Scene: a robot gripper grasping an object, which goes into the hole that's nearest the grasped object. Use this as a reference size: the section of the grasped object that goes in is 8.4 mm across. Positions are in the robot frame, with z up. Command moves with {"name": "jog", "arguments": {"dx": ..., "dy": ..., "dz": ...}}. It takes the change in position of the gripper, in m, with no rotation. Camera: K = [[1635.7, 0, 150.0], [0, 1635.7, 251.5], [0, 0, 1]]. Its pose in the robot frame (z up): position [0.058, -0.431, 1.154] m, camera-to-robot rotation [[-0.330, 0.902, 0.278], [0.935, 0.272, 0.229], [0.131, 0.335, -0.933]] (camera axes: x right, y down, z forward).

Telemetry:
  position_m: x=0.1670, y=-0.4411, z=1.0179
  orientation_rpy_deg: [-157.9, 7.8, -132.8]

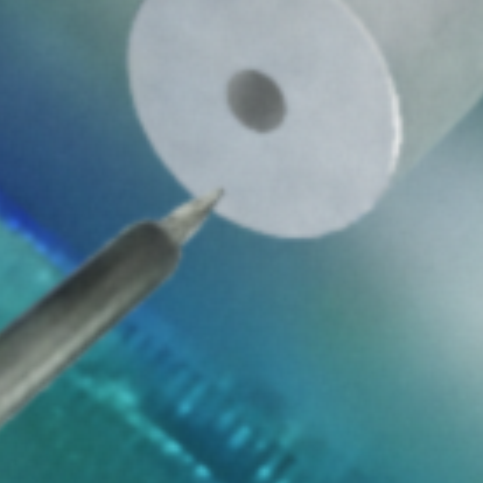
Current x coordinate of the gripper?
0.1670
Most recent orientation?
[-157.9, 7.8, -132.8]
